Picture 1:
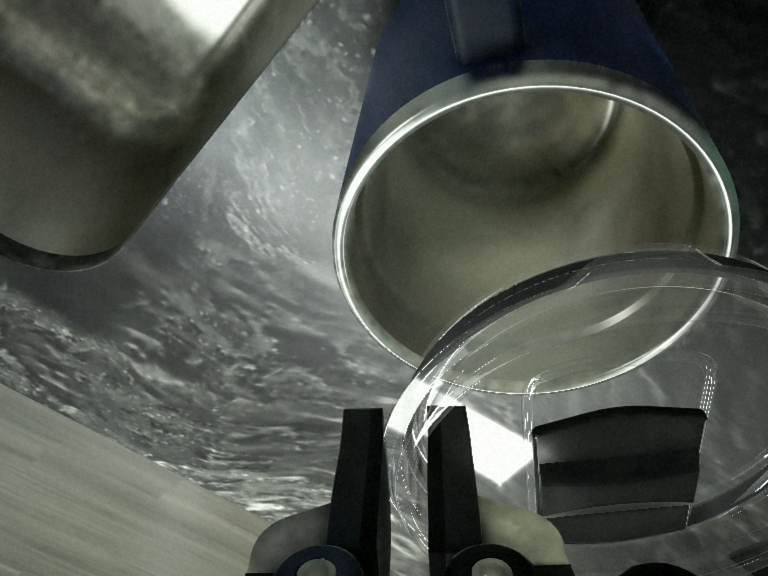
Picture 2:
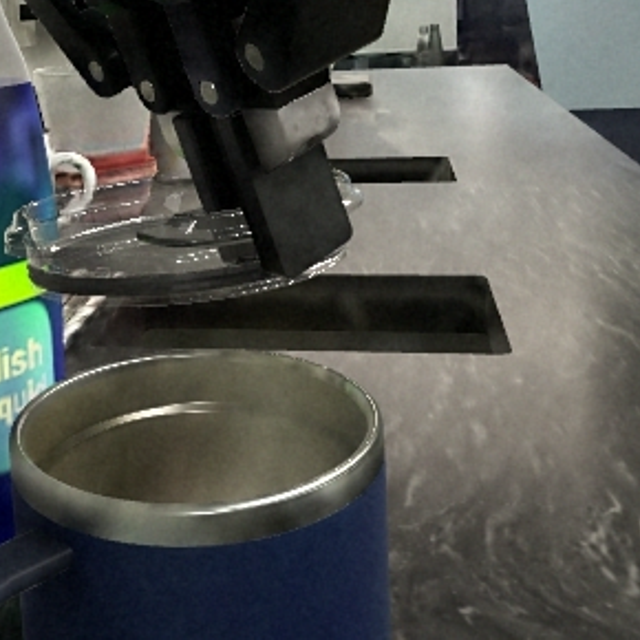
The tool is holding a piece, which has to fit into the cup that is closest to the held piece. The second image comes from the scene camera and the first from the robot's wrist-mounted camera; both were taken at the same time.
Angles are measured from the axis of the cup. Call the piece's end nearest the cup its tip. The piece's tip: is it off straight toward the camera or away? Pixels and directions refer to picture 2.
Toward, by 4°.
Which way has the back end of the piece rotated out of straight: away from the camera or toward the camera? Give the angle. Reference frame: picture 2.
Away from the camera, 4°
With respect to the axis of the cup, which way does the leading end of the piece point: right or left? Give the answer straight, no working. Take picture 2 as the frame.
right
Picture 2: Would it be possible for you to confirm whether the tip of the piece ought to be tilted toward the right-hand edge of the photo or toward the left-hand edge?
It ought to be tilted toward the left-hand edge.
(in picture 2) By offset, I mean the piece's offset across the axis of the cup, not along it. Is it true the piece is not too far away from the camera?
No
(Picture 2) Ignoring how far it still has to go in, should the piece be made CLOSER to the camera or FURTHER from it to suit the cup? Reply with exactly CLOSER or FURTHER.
CLOSER
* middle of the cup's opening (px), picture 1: [527, 266]
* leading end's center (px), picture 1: [607, 406]
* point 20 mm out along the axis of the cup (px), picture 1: [533, 327]
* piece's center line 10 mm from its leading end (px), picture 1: [620, 447]
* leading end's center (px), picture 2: [189, 265]
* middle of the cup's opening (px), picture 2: [195, 414]
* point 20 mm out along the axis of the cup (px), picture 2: [190, 334]
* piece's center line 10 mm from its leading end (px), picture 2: [185, 226]
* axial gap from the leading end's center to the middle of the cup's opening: 32.1 mm
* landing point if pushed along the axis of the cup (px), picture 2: [196, 385]
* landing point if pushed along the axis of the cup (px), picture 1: [586, 300]
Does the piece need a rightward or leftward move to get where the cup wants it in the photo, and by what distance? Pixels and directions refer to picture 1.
Leftward, 11.8 mm
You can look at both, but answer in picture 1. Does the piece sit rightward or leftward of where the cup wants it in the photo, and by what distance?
Rightward, 11.8 mm
